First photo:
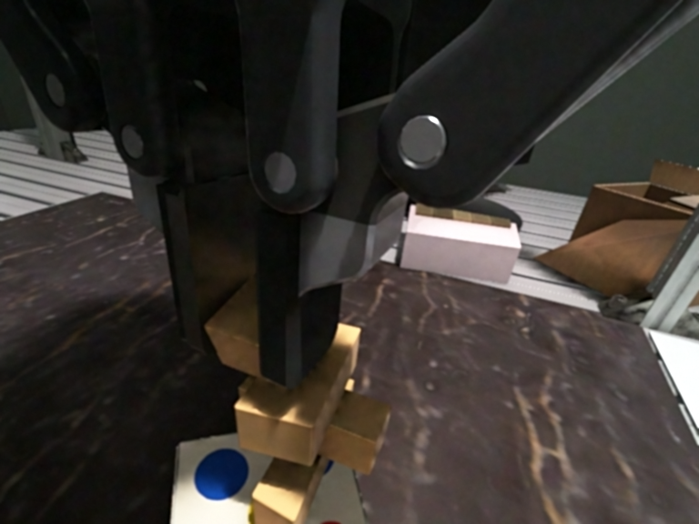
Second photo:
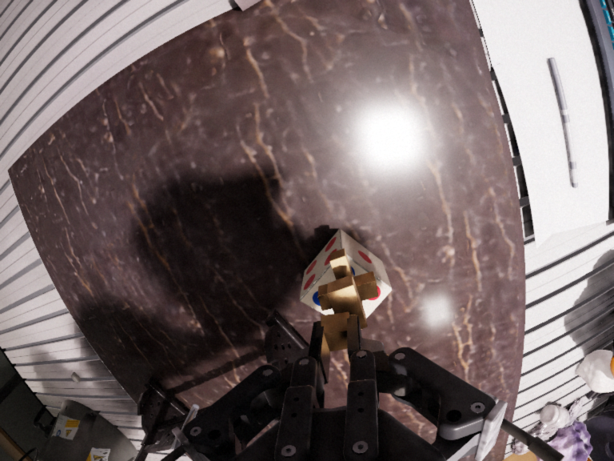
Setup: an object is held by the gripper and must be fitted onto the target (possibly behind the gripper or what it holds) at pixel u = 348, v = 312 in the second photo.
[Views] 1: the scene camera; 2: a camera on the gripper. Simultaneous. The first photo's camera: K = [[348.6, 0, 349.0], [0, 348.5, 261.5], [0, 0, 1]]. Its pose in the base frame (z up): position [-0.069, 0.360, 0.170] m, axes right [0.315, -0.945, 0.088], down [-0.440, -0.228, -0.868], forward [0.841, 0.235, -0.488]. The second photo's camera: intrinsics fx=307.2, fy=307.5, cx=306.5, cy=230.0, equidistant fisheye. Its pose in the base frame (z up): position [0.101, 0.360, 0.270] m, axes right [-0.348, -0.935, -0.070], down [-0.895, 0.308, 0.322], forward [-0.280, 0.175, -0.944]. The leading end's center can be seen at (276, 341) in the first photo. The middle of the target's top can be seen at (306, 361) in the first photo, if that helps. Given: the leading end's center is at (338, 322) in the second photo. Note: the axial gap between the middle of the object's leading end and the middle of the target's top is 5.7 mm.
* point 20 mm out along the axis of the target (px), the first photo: (309, 297)
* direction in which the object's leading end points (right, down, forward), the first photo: [0.04, 0.74, 0.67]
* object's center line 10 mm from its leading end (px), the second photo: (338, 334)
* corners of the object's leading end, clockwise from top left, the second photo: (320, 315), (348, 310), (354, 329), (328, 334)
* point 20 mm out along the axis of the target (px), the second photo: (349, 330)
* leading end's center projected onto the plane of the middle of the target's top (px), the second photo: (337, 317)
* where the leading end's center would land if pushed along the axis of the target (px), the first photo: (276, 358)

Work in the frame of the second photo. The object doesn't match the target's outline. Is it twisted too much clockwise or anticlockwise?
clockwise

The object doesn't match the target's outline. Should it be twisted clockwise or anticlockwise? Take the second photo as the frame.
anticlockwise

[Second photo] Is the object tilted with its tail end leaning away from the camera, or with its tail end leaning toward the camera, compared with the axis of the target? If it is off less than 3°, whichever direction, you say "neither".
away

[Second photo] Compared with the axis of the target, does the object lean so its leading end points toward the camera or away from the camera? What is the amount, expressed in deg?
toward, 14.8°

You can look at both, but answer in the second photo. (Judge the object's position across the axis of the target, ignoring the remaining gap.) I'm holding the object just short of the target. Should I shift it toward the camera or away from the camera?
I should shift it toward the camera.

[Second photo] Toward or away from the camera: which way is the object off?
Away from the camera

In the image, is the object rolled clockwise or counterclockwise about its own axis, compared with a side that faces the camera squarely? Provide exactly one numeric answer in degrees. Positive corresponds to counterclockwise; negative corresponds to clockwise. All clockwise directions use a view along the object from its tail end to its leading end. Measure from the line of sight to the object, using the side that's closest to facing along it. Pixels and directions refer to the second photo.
11.2
